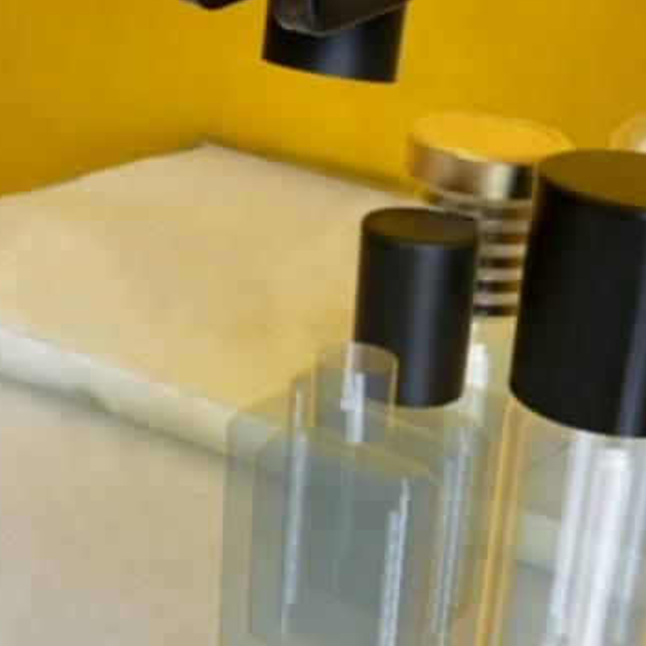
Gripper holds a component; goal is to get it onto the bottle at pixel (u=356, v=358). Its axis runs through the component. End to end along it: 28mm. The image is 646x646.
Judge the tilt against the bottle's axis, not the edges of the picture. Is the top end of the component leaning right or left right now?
Right

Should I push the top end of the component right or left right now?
Left

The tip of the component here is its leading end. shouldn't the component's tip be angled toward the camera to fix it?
no

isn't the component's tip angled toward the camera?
yes

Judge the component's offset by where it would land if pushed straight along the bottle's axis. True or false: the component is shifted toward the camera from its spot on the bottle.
False

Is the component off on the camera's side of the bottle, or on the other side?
the other side

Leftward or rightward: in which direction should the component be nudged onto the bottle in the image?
Rightward

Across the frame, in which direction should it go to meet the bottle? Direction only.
right
